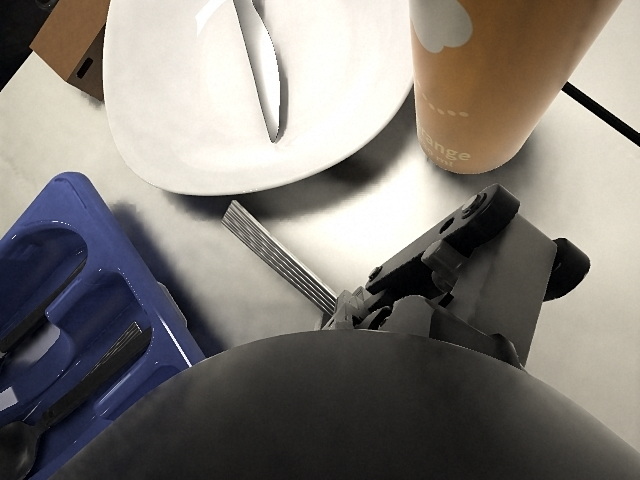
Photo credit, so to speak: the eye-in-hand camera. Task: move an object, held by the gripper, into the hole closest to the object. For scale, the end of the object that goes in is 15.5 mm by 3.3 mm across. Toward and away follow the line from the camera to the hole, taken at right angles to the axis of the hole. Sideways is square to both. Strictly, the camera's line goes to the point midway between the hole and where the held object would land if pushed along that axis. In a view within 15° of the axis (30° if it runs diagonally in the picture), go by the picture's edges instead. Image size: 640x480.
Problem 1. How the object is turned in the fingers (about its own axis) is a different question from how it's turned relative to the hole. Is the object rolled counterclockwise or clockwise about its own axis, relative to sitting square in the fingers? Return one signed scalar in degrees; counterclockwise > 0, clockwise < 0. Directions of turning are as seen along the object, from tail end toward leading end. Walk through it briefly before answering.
Across its leading end, its midline runs from (221, 221) to (233, 199)
Square in the fingers, that would run from (219, 221) to (235, 199)
So it's rolled about 12° counterclockwise
Final answer: +12
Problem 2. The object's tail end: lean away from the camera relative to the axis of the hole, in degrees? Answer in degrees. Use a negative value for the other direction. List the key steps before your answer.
Leading end at (227, 210)
50 mm back along its center line: (286, 264)
If it were straight, that would be at (287, 266)
The difference has a component of 1.9 px closer to the camera
At about 0.61 px/mm, that's 1.9 / 0.61 = 3.1 mm
Its tail end leans asin(3.1 / 50) = 4° that way, so its leading end points farther from the camera
Final answer: -4
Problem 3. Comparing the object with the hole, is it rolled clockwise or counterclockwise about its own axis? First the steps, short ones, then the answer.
Across its leading end, its midline runs from (221, 221) to (233, 199)
Matched to the hole, that would run from (219, 221) to (235, 199)
So it's rolled about 11° counterclockwise
Final answer: counterclockwise
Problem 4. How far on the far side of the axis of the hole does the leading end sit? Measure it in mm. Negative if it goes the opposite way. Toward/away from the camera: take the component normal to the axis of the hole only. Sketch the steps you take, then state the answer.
Leading end at (227, 210), hole at (84, 68)
Gap along the axis ≈ 177.6 mm
Pushed straight in, it lands at (72, 65)
Its miss has a component of 10.2 px closer to the camera
Scale that way ≈ 1.5 px/mm
Offset = 10.2 / 1.5 = 6.8 mm
Final answer: -6.8
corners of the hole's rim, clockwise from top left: (87, 56), (94, 60), (81, 79), (75, 75)
